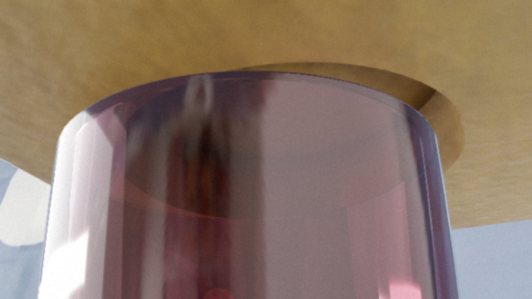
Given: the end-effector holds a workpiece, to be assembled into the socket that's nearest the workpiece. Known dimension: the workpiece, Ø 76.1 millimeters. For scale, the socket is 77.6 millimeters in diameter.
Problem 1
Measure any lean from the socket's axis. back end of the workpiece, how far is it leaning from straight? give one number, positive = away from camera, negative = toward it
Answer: +3°

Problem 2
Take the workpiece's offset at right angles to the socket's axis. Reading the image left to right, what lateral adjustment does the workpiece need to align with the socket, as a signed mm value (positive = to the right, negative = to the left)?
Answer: +8.9 mm

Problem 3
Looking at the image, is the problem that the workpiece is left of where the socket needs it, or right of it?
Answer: It's left of it.

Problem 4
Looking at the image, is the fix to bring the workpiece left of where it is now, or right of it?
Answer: The fix is to bring it right.

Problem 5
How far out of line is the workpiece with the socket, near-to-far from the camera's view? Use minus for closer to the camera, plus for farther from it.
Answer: -9.0 mm

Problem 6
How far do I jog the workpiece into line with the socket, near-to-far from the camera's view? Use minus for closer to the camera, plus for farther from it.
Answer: +9.0 mm

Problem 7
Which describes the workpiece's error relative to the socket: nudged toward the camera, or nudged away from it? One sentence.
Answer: It's nudged toward the camera.
